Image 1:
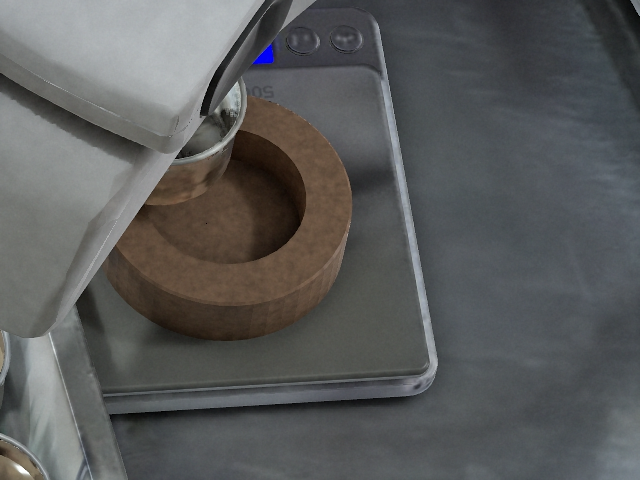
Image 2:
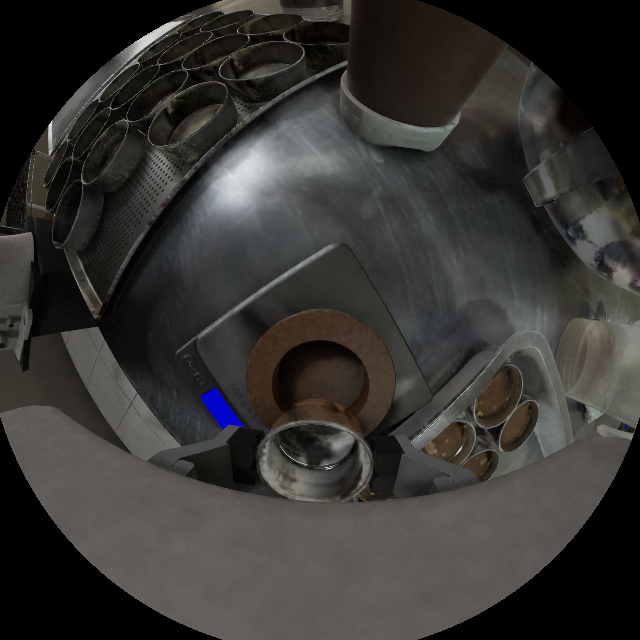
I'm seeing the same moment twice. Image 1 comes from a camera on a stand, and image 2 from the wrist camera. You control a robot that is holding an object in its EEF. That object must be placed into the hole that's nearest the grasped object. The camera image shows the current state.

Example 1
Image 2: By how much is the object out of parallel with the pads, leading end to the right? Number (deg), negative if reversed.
0
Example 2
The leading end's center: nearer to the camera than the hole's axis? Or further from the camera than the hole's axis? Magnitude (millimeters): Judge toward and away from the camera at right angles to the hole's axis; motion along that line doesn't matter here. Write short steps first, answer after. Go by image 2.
Image 2: leading end at (316, 436), hole at (320, 388)
Image 1: leading end at (156, 145), hole at (225, 194)
Let g be the gap along the axis, d the offset away from image 2's camera, and s the offset to the right in image 2
s ≈ 0.0 mm
In image 2 it looks 21.9 mm out along the axis: 0.37 g + 0.93 d = 21.9
In image 1 it looks 10.3 mm out along the axis: 0.56 g + 0.33 d - 0.76 s = 10.3
Solving: g = 5.9 mm, d = 21.2 mm
Answer: Further, 21.2 mm
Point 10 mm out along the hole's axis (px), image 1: (228, 173)
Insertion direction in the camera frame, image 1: [-0.11, 0.54, 0.84]
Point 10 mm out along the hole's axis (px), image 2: (319, 397)
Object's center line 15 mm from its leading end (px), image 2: (314, 456)
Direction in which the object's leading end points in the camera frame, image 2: [0.02, -0.07, 1.00]
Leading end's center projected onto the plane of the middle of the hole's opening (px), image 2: (316, 429)
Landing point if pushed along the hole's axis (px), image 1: (155, 157)
